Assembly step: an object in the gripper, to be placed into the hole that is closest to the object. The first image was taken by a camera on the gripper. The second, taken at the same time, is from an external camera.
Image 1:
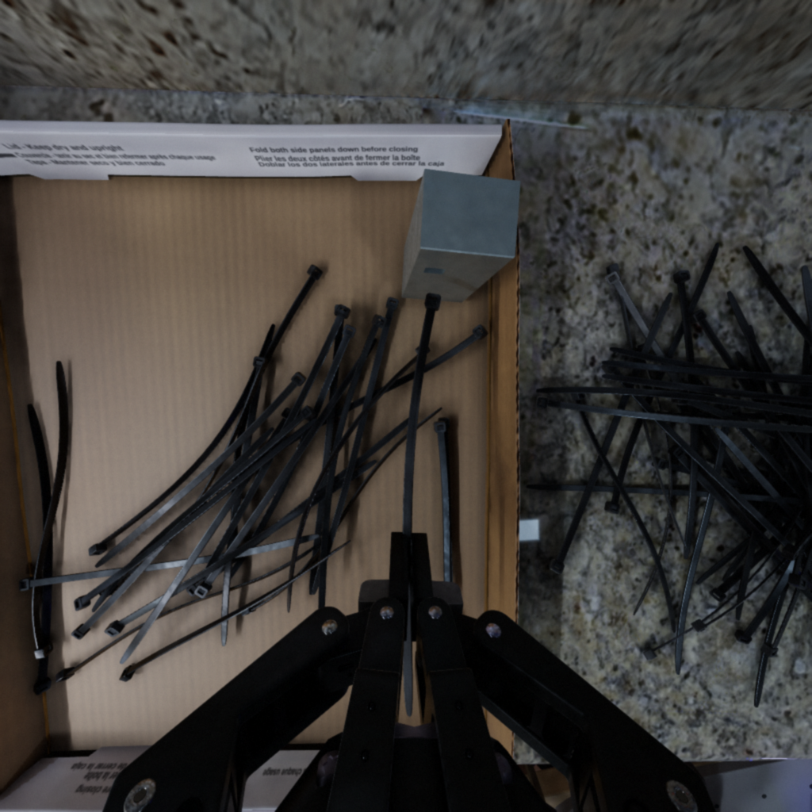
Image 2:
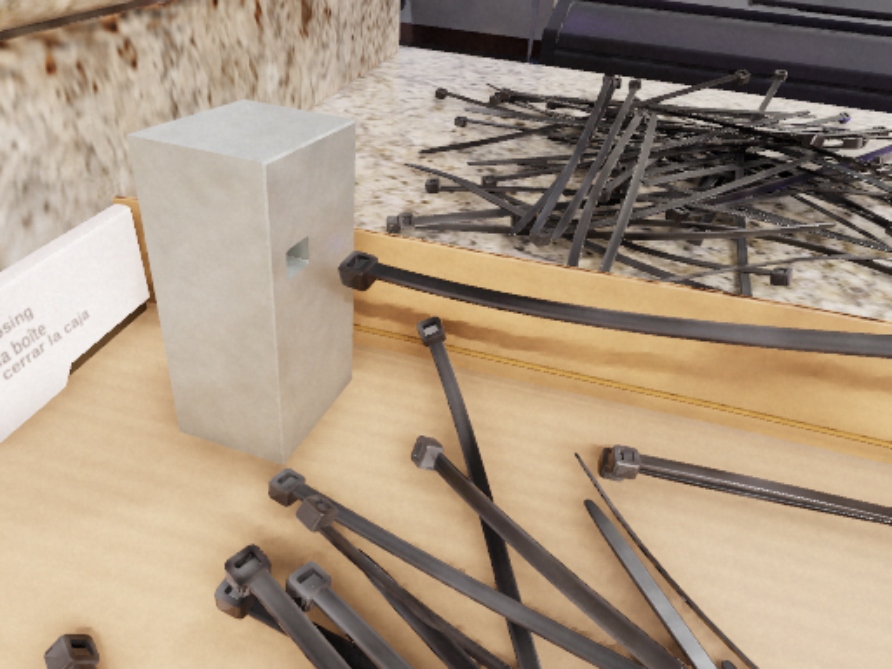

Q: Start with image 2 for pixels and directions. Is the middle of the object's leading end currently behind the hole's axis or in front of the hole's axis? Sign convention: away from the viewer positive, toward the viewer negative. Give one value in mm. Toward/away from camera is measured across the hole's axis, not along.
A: 0.2
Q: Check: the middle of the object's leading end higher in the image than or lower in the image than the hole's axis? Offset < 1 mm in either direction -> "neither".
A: neither
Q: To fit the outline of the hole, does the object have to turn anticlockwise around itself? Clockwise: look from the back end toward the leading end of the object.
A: no
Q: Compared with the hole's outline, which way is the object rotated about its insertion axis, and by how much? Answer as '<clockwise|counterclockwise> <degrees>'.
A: counterclockwise 14
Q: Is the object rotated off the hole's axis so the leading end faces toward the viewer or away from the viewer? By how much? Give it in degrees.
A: 4° away
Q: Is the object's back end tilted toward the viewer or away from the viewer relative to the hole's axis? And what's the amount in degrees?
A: 4° toward
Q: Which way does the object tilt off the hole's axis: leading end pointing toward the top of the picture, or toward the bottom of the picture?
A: down
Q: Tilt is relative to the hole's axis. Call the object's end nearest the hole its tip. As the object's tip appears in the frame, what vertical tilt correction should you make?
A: Tip tilted up
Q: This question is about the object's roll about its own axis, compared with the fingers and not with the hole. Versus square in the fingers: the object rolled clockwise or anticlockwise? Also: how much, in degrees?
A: 9° anticlockwise
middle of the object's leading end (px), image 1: (433, 294)
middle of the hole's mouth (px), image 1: (434, 270)
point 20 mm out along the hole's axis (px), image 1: (432, 312)
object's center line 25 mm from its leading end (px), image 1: (431, 343)
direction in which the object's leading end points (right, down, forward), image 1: [0.06, -1.00, 0.05]
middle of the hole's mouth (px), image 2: (298, 257)
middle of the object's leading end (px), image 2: (343, 267)
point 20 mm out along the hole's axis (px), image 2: (379, 277)
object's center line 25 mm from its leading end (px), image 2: (449, 281)
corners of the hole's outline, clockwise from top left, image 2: (285, 251), (308, 235), (309, 263), (287, 281)
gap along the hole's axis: 11.3 mm
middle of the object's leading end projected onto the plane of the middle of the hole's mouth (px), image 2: (298, 256)
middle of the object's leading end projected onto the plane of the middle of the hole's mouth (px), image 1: (435, 270)
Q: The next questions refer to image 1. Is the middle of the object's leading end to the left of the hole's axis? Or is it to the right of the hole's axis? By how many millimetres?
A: 0.3 mm right
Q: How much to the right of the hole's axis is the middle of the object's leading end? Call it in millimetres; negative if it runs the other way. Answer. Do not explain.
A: 0.3
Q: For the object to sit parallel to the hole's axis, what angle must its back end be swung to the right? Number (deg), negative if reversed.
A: 0
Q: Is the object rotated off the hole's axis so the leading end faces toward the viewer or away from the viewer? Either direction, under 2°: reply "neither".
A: away
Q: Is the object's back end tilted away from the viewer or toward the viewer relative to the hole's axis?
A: toward
